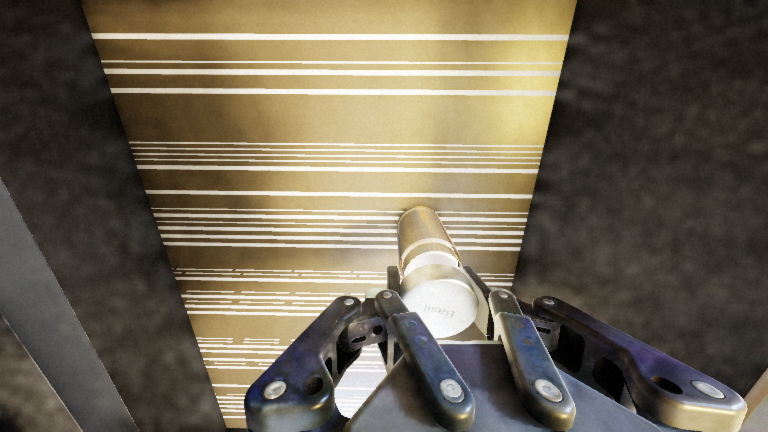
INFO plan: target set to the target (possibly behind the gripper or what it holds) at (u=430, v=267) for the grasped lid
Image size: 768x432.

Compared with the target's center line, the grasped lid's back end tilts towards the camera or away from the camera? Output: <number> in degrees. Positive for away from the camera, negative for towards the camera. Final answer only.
+4.7
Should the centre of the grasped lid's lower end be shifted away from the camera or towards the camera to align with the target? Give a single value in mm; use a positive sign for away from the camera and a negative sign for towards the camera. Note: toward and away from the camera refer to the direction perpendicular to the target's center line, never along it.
-0.2
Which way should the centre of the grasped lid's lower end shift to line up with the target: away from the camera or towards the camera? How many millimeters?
0.2 mm towards
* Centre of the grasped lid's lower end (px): (434, 293)
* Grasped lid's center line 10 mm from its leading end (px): (437, 306)
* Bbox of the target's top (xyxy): [400, 240, 461, 292]
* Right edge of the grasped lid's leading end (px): (471, 284)
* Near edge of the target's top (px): (423, 241)
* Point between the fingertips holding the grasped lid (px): (427, 277)
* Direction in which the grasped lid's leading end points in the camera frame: [0.00, -0.42, 0.91]
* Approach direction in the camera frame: [0.02, -0.35, 0.94]
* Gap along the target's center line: 27.0 mm
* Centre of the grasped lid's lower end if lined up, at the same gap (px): (438, 292)
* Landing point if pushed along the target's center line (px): (427, 268)
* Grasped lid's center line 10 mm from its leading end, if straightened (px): (437, 305)
